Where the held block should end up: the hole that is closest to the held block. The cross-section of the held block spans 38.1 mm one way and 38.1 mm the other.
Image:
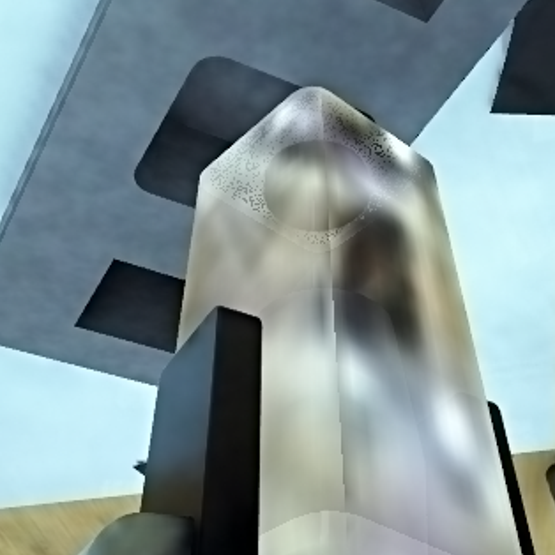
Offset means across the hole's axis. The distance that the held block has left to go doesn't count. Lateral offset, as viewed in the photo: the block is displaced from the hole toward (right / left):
Right

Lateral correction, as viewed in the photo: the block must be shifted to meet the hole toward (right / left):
Left

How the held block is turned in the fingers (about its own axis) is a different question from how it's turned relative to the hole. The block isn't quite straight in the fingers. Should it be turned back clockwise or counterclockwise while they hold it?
It should be turned back counterclockwise, 12 degrees.

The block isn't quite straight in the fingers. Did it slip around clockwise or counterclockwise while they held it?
It slipped around clockwise, 12 degrees.

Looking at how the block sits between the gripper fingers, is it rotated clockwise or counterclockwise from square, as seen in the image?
Clockwise

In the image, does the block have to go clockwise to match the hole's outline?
No.

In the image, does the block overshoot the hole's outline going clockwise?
Yes.

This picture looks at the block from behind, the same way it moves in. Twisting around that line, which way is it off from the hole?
Clockwise.

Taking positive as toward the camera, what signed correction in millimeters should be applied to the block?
-1.0 mm
